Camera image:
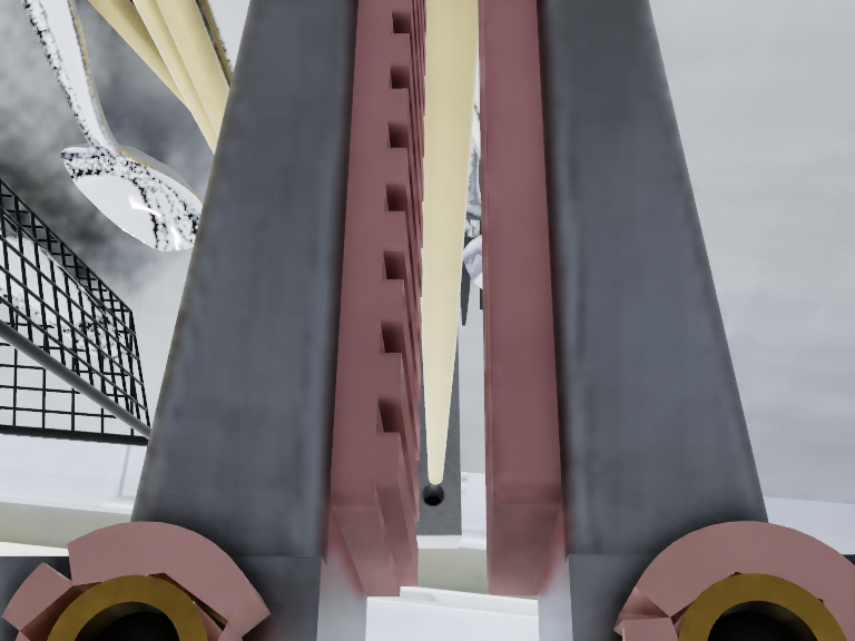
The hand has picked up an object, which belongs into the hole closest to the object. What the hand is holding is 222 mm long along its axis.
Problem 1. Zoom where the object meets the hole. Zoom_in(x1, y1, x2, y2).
zoom_in(370, 410, 490, 530)
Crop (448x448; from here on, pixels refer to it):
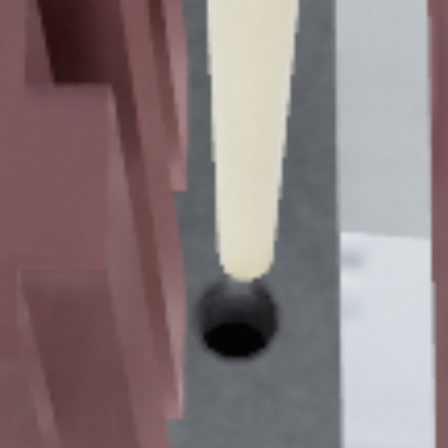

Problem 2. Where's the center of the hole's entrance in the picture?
[236, 317]

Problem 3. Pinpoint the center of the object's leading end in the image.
[245, 256]

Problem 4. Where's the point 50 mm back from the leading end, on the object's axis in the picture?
[249, 73]

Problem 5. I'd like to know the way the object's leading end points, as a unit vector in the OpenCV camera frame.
[0.00, 0.37, 0.93]

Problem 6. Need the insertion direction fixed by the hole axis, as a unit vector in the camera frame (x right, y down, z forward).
[-0.01, 0.32, 0.95]

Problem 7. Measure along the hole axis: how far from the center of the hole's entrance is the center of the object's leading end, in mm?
Hard to tell when looking along the axis: roughly 0 to 31 mm. A look from the side would help.

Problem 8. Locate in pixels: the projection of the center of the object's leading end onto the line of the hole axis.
[238, 289]

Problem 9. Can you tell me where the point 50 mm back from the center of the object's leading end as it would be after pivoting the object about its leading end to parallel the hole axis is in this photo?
[257, 114]

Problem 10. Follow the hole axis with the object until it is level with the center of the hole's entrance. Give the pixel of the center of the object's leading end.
[243, 286]

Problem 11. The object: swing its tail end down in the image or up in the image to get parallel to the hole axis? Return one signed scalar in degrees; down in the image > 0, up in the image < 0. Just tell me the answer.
3

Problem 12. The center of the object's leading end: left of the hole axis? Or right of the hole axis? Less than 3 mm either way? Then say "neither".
neither

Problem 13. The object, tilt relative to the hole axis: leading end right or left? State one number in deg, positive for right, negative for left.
1

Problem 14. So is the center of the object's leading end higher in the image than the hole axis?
Yes

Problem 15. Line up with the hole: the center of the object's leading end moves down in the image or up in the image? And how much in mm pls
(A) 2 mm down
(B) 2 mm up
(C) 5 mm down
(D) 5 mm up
A

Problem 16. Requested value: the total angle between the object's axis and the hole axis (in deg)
3°
